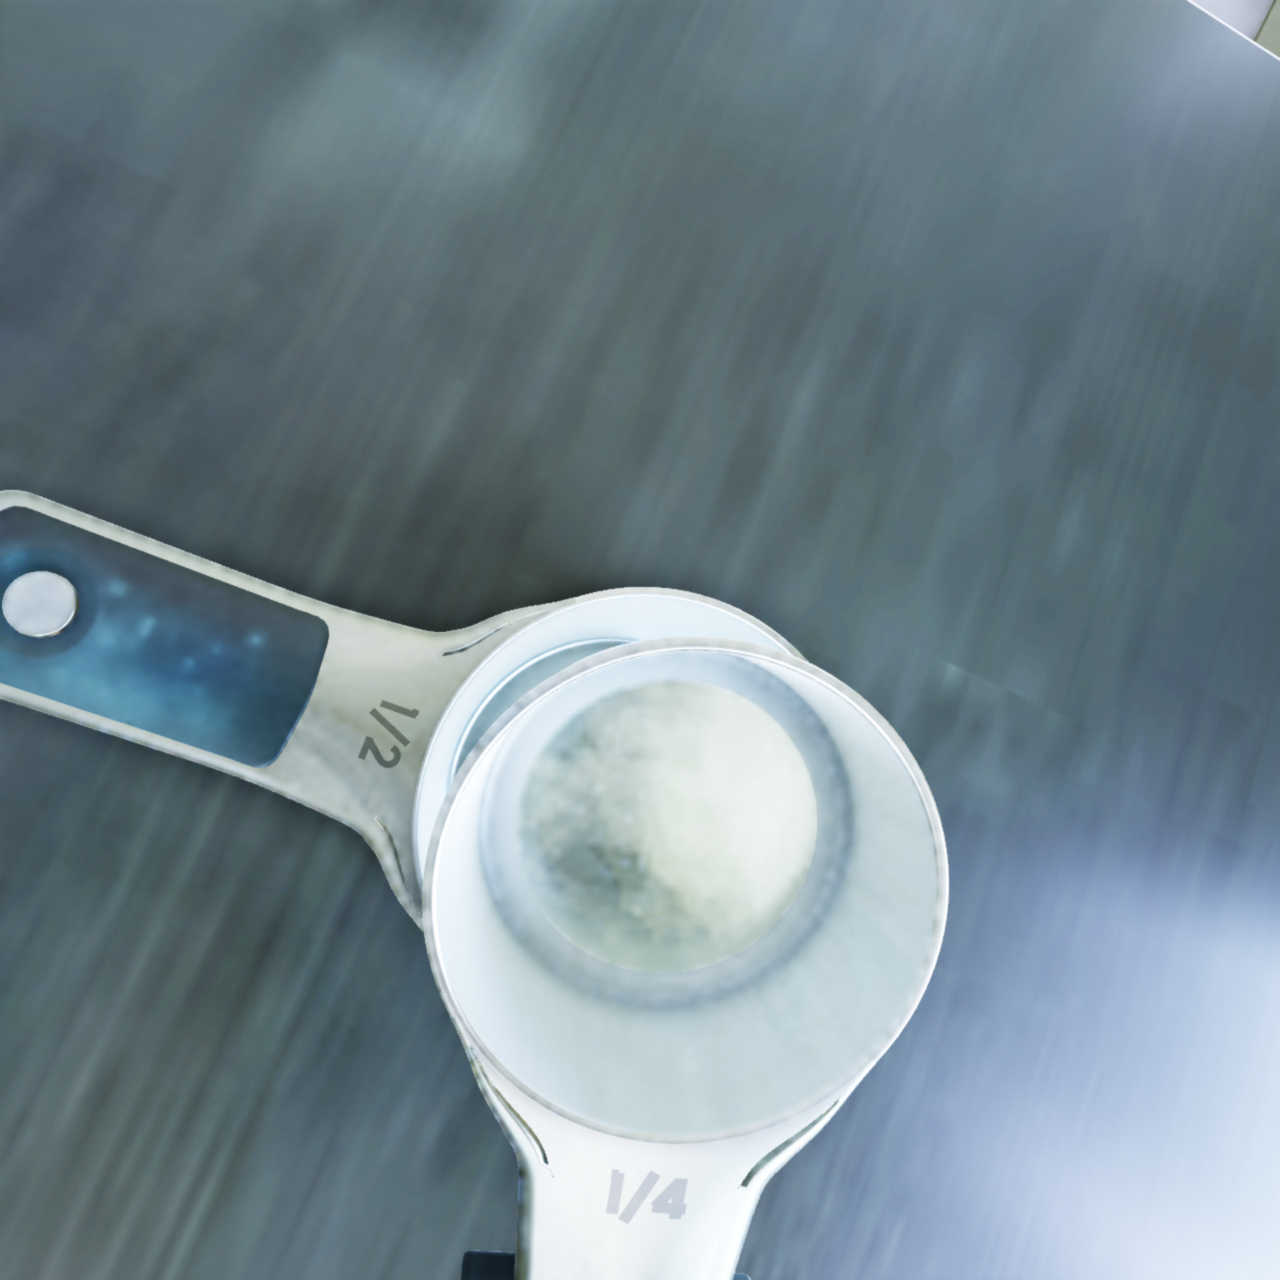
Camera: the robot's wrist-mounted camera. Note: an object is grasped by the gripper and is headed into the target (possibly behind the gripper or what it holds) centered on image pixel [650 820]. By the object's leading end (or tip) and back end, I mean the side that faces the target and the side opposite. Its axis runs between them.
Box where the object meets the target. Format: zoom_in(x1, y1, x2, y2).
zoom_in(200, 500, 940, 1240)
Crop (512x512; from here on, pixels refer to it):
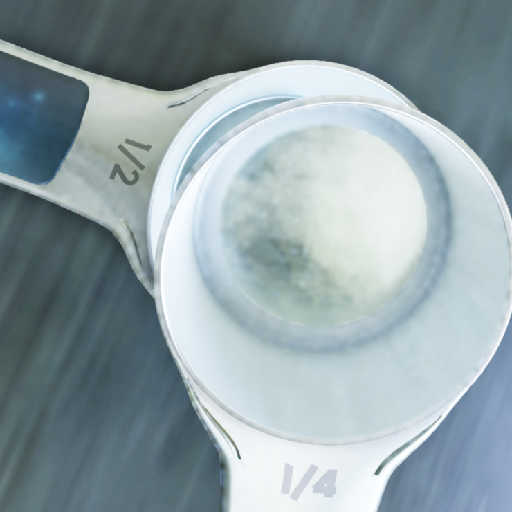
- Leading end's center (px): [323, 225]
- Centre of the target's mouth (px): [311, 221]
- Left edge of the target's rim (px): [149, 225]
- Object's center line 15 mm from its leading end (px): [332, 253]
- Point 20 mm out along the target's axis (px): [335, 234]
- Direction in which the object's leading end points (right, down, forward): [-0.07, -0.10, 0.99]
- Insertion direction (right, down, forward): [-0.21, 0.09, 0.97]
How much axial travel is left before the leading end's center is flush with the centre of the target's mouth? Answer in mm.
Hard to tell when looking along the axis: roughly 7 to 22 mm. A look from the side would settle it.
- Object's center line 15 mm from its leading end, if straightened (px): [343, 236]
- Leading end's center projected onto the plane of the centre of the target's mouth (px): [311, 219]
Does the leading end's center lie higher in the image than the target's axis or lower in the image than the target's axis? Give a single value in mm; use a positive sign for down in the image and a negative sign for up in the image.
0
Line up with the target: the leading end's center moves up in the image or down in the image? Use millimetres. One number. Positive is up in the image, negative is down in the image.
0
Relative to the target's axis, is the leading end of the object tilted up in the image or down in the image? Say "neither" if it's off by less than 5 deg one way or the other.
Up
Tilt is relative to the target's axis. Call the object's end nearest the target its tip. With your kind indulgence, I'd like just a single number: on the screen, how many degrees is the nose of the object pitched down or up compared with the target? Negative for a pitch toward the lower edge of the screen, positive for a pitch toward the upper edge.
+11°
